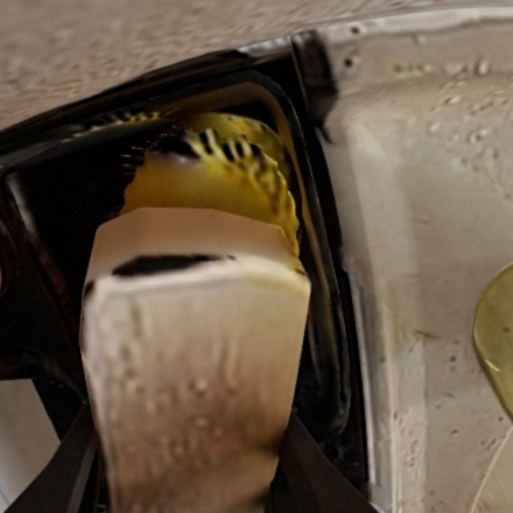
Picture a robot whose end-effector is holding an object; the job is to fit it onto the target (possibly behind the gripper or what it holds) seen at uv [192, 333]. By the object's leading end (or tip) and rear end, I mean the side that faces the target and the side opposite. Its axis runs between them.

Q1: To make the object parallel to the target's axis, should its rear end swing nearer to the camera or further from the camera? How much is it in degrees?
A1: nearer, 4°

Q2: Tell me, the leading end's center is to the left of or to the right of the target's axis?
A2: right

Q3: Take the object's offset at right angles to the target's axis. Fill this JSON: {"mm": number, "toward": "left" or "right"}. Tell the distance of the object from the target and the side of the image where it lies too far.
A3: {"mm": 1, "toward": "right"}

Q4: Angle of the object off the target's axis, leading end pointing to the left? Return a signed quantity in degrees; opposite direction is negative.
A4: +16

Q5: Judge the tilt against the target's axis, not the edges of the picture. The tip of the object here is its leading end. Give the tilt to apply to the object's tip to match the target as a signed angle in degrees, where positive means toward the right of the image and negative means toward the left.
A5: +16°

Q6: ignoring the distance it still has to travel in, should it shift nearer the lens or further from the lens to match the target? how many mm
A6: further from the lens, 1 mm

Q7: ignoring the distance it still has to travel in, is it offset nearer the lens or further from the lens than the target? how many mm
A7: nearer the lens, 1 mm
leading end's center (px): (184, 357)
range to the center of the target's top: 15.2 cm
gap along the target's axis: 17 mm
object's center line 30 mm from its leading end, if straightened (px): (156, 420)
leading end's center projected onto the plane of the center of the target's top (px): (196, 331)
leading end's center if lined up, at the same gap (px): (180, 359)
